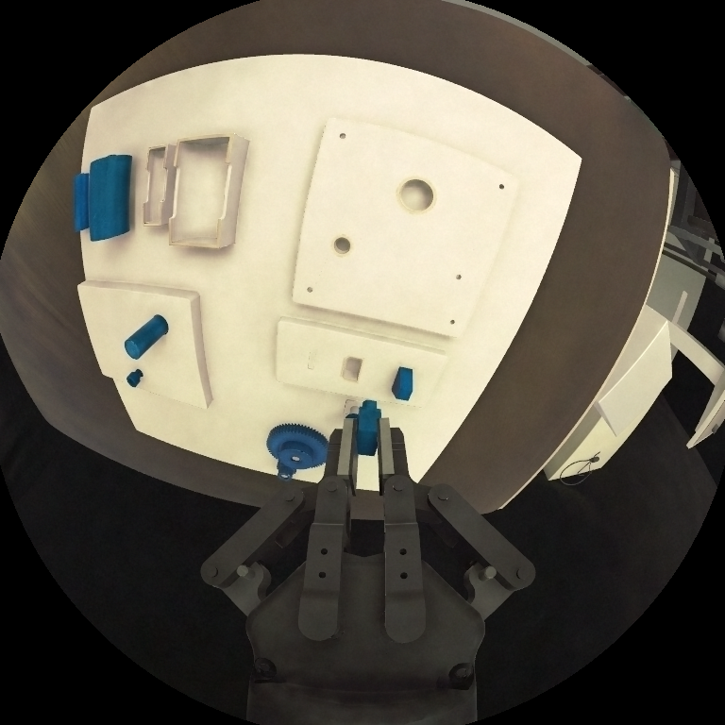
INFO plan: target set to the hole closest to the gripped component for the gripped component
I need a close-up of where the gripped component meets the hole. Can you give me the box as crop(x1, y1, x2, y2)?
crop(300, 320, 450, 470)
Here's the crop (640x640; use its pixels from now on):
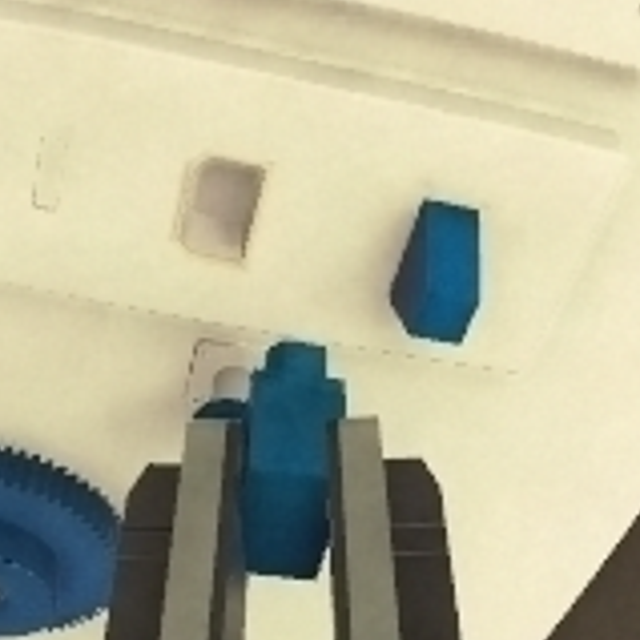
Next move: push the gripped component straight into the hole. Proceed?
No. Twist the gripped component 3 degrees clockwise, as seen from its back end. Move the gripped component 11.1 mm left and 4.8 mm to the near side. Then push it straight in.
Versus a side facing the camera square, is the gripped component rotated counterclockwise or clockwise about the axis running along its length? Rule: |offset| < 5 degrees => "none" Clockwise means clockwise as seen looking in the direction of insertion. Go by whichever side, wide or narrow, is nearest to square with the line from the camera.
Clockwise
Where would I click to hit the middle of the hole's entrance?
[219, 211]
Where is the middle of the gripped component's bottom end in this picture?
[287, 384]
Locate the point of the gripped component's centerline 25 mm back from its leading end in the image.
[285, 522]
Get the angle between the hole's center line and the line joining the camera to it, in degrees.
36 degrees
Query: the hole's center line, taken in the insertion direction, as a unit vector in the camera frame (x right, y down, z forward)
[0.01, -0.57, 0.82]
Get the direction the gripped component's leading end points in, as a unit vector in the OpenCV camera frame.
[0.03, -0.55, 0.84]
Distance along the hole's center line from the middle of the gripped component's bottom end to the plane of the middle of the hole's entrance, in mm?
34.0 mm
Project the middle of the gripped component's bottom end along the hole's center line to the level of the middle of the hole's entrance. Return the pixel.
[287, 237]
